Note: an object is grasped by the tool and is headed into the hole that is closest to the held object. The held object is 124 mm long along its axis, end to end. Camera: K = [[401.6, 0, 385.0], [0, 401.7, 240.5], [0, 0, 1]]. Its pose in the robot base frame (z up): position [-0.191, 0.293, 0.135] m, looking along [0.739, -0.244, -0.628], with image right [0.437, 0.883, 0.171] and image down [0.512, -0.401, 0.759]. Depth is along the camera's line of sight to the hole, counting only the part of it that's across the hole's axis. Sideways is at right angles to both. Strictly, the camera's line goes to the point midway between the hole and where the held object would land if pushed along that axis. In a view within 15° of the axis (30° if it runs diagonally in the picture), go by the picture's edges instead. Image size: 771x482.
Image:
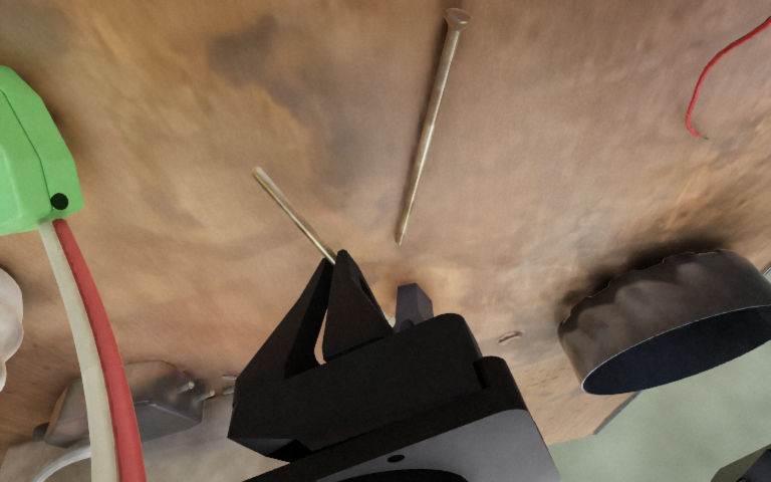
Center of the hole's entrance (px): (406, 327)
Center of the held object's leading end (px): (389, 322)
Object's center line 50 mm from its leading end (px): (350, 278)
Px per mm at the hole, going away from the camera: 1.5
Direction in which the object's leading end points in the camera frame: [0.38, 0.57, 0.73]
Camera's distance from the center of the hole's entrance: 23.9 cm
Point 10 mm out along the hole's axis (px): (399, 320)
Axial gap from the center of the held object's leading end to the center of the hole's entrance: 11 mm
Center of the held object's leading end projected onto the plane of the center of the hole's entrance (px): (396, 328)
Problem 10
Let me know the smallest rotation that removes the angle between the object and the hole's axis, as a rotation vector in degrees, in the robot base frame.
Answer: [0, 2, 4]
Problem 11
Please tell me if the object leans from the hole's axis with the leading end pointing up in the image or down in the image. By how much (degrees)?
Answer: Down, 4.7°
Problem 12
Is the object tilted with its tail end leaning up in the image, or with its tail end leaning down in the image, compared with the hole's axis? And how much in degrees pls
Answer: Up, 4.7°
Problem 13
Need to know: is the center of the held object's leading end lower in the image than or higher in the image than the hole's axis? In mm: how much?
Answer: Lower, 4 mm
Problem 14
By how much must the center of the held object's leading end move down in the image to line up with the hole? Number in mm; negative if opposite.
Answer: -4
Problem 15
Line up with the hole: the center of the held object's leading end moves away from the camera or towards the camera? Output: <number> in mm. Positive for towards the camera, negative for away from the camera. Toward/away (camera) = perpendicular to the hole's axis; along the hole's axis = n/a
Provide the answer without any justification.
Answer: 4
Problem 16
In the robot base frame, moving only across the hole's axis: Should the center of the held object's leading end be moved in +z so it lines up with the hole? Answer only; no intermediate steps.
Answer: Yes
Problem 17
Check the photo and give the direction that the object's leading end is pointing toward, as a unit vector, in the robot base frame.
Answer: [1.00, -0.07, 0.04]
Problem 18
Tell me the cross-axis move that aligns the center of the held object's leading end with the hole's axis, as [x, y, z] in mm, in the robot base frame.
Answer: [0.0, 6.2, 1.3]
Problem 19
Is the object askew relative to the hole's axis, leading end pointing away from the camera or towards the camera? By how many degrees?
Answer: Away, 0.5°
